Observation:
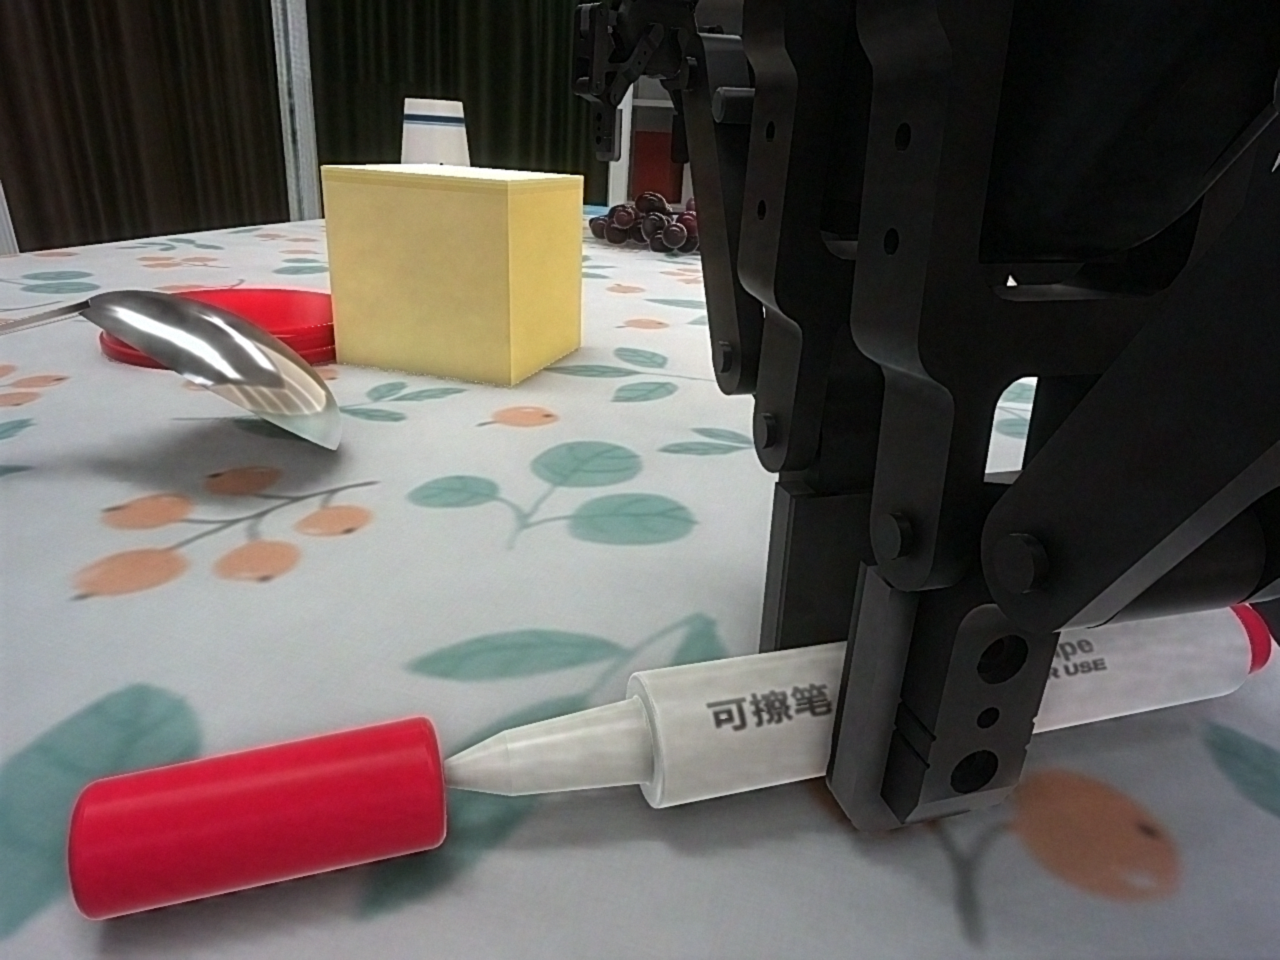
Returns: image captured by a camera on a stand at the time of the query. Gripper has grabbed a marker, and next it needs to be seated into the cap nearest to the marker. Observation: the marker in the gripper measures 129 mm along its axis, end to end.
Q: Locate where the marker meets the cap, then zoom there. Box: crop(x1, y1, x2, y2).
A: crop(370, 640, 640, 910)
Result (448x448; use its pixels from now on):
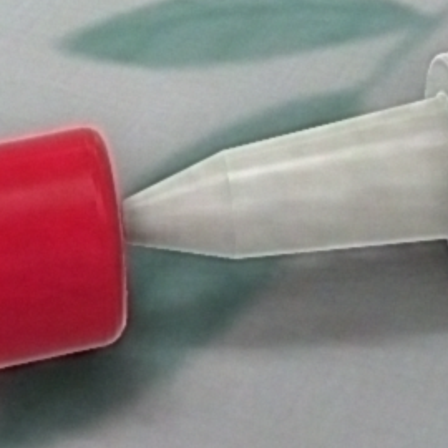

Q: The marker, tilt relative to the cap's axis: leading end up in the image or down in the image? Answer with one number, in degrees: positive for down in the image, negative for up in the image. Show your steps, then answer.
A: Leading end at x=121, y=222
20 mm back along its center line: x=379, y=177
If it were straight, that would be at x=374, y=170
The difference has a component of 7.9 px down in the image
At about 13.06 px/mm, that's 7.9 / 13.06 = 0.6 mm
Its back end leans asin(0.6 / 20) = 2° that way, so its leading end points up in the image
Answer: -2

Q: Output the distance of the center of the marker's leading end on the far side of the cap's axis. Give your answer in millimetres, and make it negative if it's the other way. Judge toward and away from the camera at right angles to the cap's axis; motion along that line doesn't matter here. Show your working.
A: Leading end at x=121, y=222, cap at x=112, y=229
Gap along the axis ≈ 0.7 mm
Pushed straight in, it lands at x=111, y=224
Its miss has a component of 0.3 px away from the camera
Scale that way ≈ 1.11 px/mm
Offset = 0.3 / 1.11 = 0.3 mm
Answer: +0.3

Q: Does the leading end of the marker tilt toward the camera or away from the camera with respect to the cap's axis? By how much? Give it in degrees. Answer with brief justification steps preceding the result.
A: Leading end at x=121, y=222
20 mm back along its center line: x=379, y=177
If it were straight, that would be at x=374, y=170
The difference has a component of 5.1 px toward the camera
At about 3.22 px/mm, that's 5.1 / 3.22 = 1.6 mm
Its back end leans asin(1.6 / 20) = 5° that way, so its leading end points away from the camera
Answer: away, 5°
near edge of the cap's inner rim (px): x=120, y=228
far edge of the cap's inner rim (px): x=105, y=230
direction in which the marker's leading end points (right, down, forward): [-0.96, 0.09, -0.26]
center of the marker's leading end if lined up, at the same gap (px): x=122, y=227
